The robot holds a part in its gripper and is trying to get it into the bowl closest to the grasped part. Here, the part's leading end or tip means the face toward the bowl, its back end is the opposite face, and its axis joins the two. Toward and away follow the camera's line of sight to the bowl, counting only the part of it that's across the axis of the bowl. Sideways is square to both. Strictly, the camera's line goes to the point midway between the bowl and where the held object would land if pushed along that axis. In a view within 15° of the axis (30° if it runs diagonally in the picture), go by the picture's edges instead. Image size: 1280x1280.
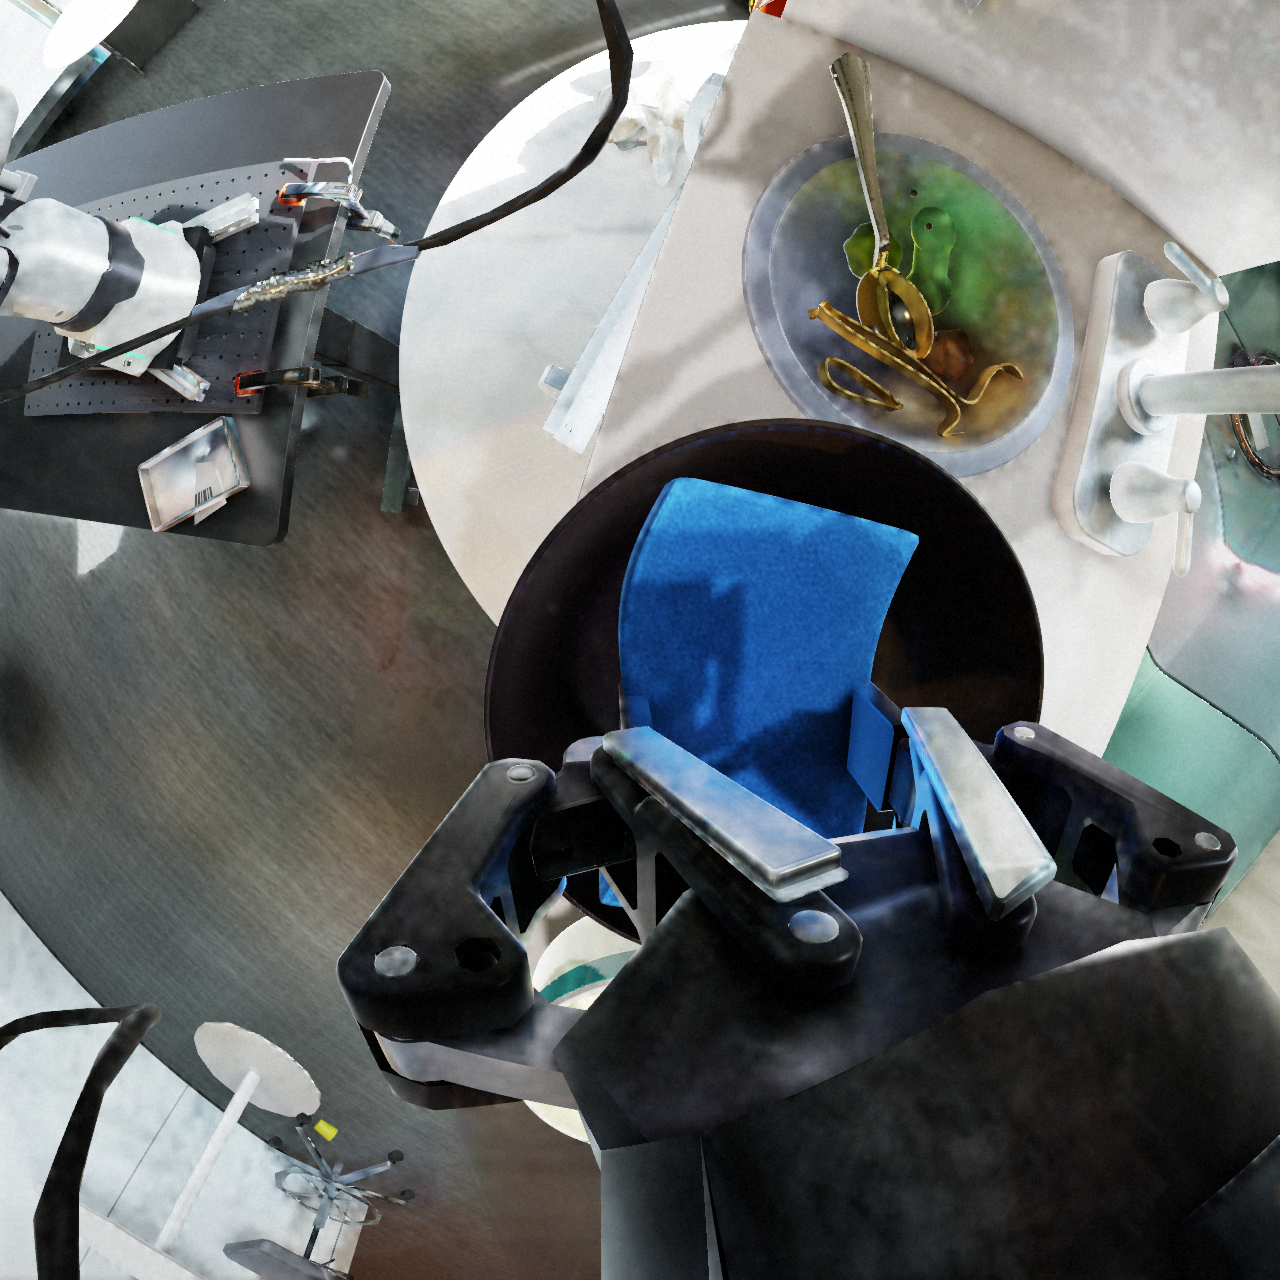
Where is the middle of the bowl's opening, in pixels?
(791, 733)
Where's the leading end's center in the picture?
(741, 710)
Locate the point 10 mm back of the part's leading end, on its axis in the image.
(750, 722)
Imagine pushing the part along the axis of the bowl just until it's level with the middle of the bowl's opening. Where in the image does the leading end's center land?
(739, 706)
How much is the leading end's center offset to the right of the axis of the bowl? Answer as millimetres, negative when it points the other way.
-8.5
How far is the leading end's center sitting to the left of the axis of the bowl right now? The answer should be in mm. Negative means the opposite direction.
8.5
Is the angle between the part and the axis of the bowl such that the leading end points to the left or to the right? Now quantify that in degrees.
left, 3.2°
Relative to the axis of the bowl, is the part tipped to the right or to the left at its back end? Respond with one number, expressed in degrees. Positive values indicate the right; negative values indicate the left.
3.2
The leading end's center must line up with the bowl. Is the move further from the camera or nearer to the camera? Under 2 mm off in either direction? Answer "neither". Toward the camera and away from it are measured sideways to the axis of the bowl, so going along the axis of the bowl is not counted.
further
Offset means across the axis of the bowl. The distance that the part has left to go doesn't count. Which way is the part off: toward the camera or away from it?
Toward the camera, 15.2 mm.
